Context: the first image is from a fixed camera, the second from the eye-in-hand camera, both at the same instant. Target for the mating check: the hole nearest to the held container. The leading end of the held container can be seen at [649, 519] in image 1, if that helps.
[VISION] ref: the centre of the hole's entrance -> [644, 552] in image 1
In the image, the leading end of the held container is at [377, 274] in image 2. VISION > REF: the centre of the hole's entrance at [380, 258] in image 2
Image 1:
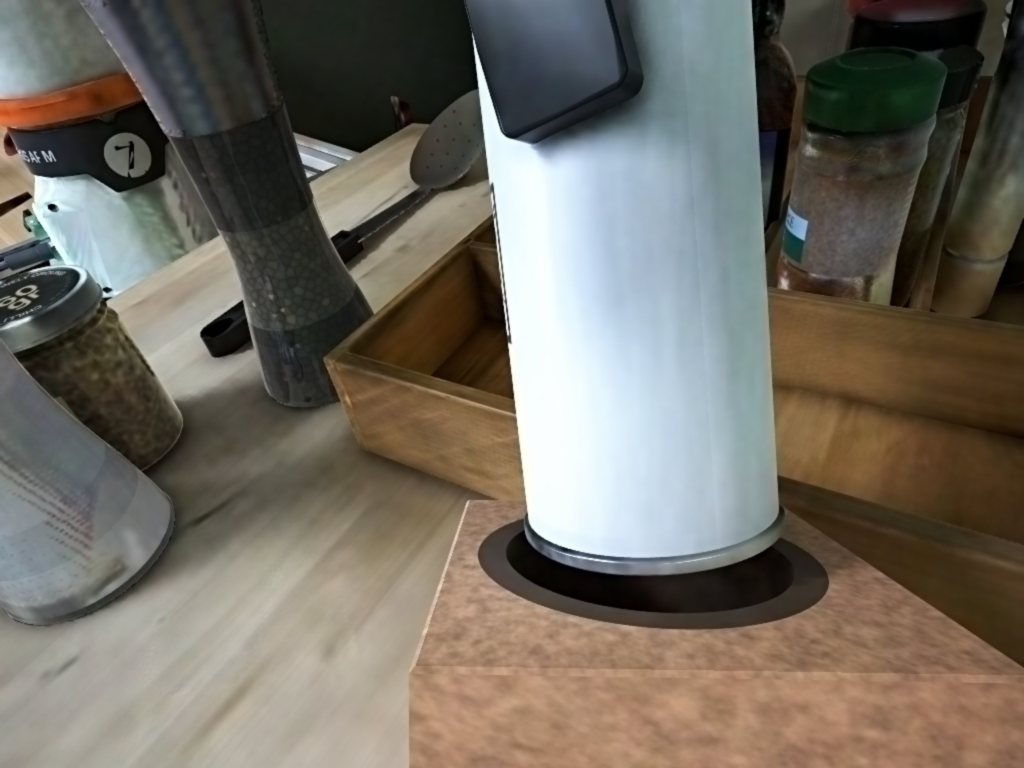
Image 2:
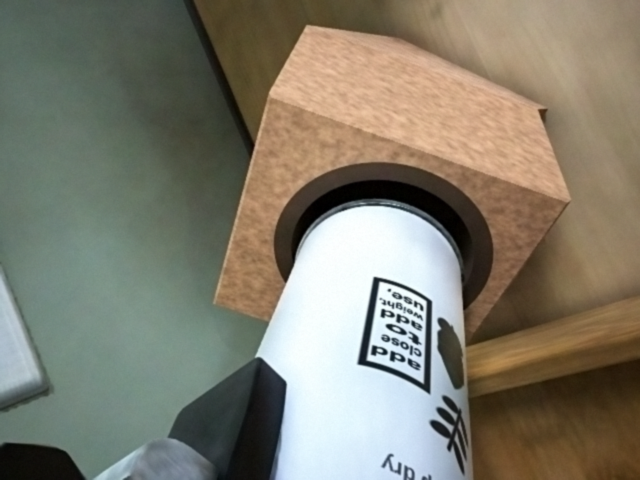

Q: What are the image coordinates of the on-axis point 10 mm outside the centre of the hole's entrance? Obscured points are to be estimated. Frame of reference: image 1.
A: [645, 505]
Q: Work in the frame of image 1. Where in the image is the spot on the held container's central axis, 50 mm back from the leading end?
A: [628, 273]
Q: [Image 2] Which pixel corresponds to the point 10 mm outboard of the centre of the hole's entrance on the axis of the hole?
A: [378, 278]
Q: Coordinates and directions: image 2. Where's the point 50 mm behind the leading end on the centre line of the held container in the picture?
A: [357, 390]
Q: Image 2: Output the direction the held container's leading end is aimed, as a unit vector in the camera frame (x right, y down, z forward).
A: [0.18, -0.48, 0.86]
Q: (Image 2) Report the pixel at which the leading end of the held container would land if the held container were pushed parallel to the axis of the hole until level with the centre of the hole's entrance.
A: [379, 260]
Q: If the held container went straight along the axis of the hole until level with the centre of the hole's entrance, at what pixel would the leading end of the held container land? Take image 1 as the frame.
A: [648, 552]
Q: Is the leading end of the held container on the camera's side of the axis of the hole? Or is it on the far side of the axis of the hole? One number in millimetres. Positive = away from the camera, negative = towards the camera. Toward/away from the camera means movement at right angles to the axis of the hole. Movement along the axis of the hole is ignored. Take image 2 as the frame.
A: 1
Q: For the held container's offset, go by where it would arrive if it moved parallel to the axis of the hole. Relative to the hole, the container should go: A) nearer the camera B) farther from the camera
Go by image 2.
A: A
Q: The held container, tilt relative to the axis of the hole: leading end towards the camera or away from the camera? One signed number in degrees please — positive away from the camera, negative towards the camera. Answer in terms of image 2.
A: 8
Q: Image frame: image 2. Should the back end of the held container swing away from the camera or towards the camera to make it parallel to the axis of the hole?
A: Away
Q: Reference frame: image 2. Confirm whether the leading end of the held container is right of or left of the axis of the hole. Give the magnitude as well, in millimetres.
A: 0 mm
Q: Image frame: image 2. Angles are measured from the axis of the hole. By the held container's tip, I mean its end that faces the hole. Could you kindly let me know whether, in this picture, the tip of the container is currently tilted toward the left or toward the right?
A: The tip is tilted toward the right.
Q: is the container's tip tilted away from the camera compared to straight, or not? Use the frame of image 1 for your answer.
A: yes
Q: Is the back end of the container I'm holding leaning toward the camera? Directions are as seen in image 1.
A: Yes.
